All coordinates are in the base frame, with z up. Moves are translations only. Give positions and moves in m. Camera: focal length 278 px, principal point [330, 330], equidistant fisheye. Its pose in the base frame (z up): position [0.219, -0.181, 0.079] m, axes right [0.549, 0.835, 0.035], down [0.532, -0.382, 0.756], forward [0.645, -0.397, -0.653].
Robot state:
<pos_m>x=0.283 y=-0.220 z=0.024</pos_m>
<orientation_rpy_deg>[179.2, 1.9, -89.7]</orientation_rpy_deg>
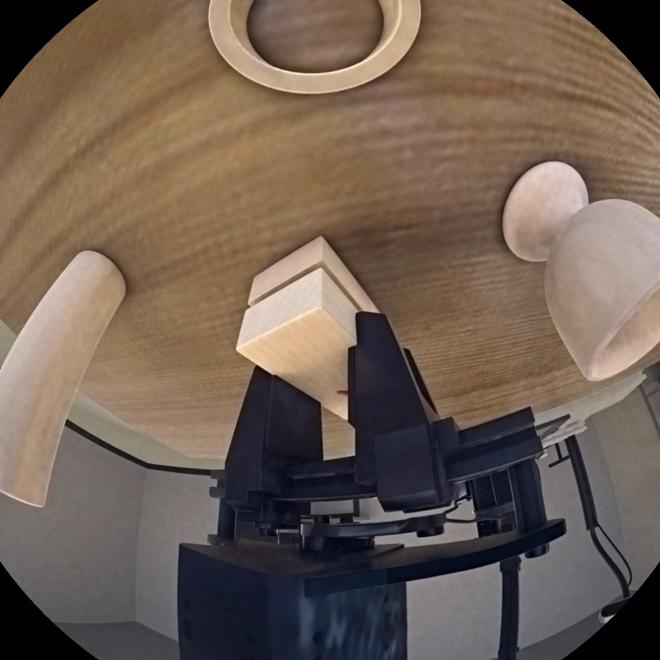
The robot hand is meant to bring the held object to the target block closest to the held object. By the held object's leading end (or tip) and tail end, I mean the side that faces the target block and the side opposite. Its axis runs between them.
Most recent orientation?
[179.2, 1.9, -89.7]
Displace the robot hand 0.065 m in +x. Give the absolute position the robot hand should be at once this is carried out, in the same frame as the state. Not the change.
x=0.348 y=-0.220 z=0.024
